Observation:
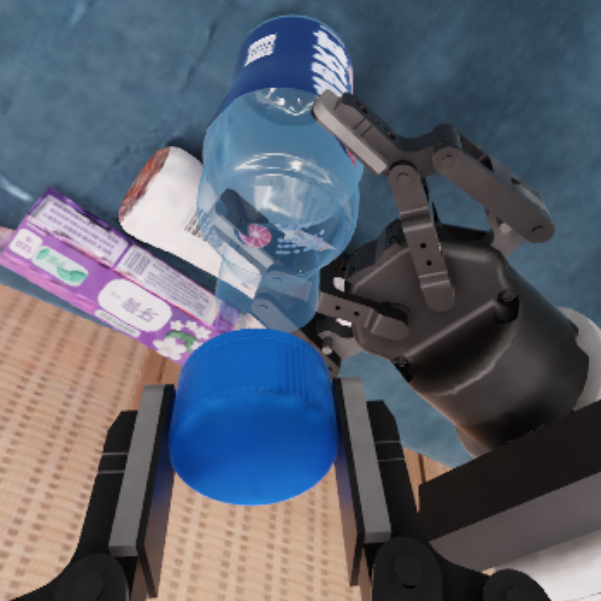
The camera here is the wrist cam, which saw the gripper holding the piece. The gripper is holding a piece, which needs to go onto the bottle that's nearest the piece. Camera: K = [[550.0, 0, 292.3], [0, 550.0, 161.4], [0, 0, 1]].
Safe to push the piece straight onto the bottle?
No. Tilt the piece's back end 5° left and 9° to the far side, pivoting on its leading end. Move the piece 5.4 mm to the far side. Then push it straight on.
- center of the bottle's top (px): (266, 301)
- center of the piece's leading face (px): (255, 386)
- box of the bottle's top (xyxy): [215, 263, 318, 335]
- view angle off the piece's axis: 47°
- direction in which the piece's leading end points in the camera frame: [-0.05, -0.43, 0.90]
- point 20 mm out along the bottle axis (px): (260, 353)
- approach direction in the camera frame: [0.05, -0.55, 0.83]
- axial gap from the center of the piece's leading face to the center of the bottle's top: 34.6 mm
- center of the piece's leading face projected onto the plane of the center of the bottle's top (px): (266, 289)
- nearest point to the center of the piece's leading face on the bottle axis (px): (255, 398)
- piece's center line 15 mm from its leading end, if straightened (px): (248, 441)
